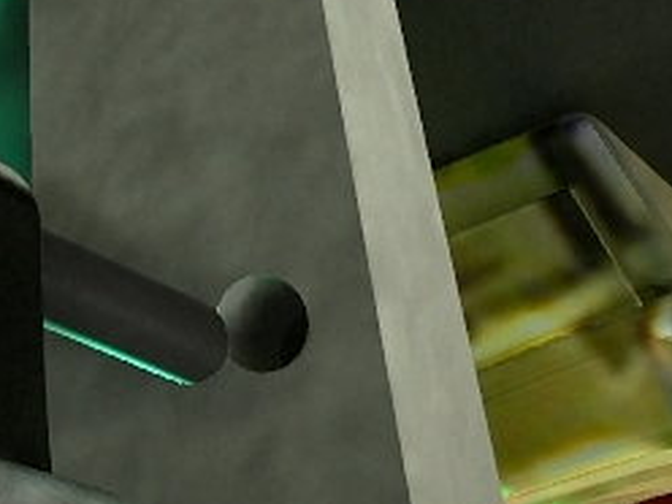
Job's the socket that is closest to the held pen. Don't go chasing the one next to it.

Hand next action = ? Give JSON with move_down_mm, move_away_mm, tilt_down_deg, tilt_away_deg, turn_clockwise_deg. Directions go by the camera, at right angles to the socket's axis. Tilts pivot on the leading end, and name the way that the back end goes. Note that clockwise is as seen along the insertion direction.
{"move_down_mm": -5.2, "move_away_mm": -2.3, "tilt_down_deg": -1, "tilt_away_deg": -13, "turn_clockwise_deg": 0}
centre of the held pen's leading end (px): (204, 347)
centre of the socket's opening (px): (260, 322)
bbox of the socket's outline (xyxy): [215, 274, 309, 373]
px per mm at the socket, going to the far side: 8.7
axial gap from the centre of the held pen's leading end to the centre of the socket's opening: 5.1 mm
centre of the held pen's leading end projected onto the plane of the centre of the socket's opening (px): (225, 356)
